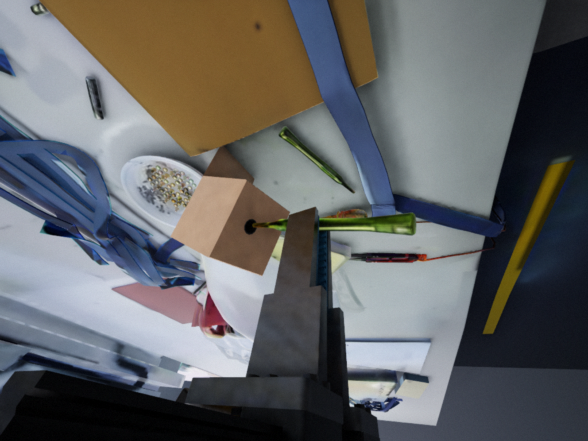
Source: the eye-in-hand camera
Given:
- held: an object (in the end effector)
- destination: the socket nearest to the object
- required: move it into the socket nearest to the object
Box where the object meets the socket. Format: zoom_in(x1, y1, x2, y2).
zoom_in(220, 180, 320, 280)
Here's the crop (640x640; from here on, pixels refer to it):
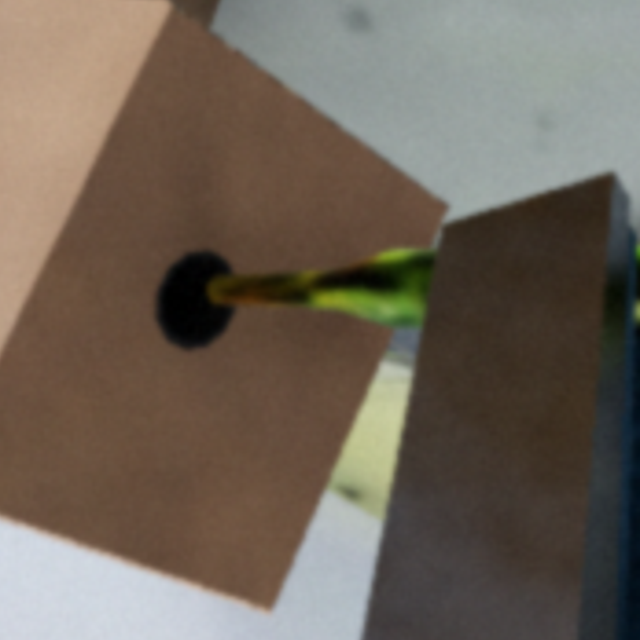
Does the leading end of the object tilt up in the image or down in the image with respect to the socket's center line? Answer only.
down
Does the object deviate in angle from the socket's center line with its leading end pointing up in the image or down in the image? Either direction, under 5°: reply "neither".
down
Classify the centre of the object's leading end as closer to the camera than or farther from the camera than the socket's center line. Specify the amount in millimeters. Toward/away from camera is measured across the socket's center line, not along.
farther, 0.1 mm
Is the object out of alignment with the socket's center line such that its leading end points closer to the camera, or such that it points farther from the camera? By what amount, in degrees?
closer, 4.1°
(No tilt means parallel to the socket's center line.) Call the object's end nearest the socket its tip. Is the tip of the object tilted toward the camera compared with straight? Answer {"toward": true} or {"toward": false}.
{"toward": true}
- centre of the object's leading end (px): [217, 290]
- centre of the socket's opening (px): [197, 300]
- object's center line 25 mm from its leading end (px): [398, 288]
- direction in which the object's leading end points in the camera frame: [-0.81, 0.02, 0.58]
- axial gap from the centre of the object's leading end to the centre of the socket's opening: 2.7 mm
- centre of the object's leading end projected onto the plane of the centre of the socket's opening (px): [202, 285]
